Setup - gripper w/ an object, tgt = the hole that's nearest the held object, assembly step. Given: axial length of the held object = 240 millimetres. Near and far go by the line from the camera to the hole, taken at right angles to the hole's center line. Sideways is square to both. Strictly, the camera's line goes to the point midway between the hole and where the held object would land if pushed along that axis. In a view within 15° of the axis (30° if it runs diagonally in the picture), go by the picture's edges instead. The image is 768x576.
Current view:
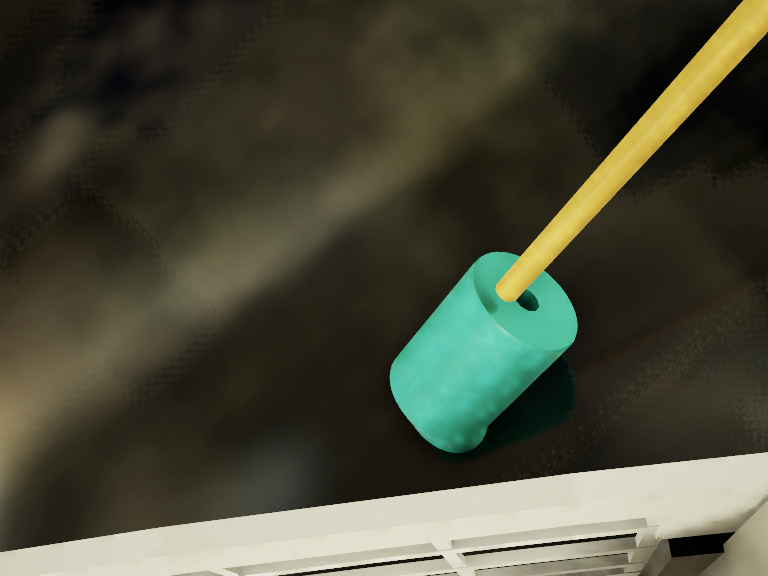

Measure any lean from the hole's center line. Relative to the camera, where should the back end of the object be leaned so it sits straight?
Toward the camera
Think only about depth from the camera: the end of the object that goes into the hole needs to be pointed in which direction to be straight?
Away from the camera
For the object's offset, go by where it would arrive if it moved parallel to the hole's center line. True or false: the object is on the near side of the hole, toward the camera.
True
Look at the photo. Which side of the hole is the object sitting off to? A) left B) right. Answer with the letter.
A
